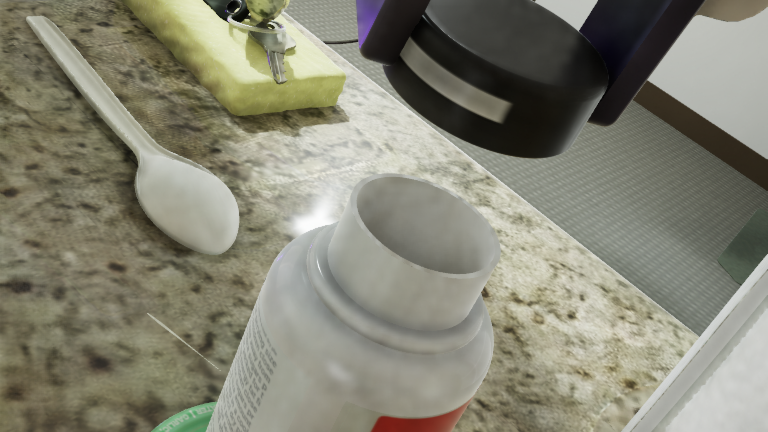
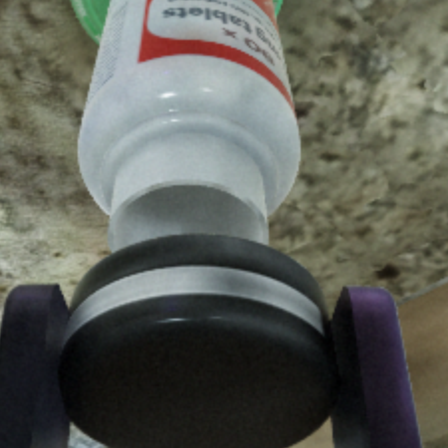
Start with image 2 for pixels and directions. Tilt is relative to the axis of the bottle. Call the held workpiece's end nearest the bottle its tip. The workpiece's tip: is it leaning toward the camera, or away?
toward
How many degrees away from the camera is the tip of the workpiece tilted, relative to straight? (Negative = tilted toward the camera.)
-2.5°
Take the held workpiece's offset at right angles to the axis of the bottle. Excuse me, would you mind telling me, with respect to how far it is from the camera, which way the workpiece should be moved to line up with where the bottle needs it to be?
Farther from the camera
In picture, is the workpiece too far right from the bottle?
Yes
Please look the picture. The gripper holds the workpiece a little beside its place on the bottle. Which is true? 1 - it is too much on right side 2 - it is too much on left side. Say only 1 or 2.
1
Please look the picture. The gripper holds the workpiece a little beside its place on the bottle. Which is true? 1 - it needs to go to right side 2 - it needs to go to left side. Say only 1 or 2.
2
